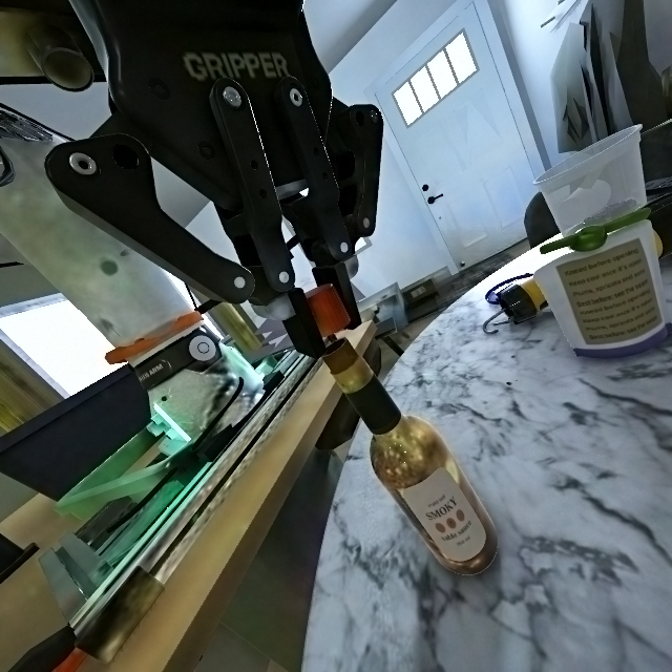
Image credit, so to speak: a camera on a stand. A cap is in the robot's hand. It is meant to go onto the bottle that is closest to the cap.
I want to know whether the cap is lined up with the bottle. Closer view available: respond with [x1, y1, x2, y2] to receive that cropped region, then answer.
[280, 260, 390, 370]
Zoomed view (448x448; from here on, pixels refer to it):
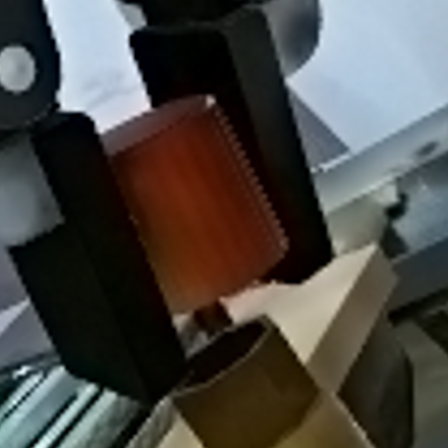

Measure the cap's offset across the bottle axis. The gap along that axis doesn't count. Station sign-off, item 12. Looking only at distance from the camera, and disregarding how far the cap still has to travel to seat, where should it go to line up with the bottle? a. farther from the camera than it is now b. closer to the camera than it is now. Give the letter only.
a

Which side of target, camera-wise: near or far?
Near.

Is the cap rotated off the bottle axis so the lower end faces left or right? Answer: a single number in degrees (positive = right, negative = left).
-9

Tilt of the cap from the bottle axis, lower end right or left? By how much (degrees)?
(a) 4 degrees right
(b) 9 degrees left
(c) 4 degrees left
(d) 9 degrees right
b

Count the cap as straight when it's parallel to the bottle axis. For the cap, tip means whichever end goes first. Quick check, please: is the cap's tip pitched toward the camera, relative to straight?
No

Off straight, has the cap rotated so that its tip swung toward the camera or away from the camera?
Away from the camera

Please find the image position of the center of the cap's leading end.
(204, 277)

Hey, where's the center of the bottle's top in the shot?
(217, 355)

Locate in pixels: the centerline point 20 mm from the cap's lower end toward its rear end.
(142, 138)

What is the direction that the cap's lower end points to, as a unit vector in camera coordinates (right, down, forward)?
[0.38, 0.86, 0.33]

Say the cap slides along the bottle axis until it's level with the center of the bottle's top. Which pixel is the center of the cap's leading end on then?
(249, 343)

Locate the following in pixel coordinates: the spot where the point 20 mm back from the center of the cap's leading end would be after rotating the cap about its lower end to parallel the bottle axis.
(118, 150)
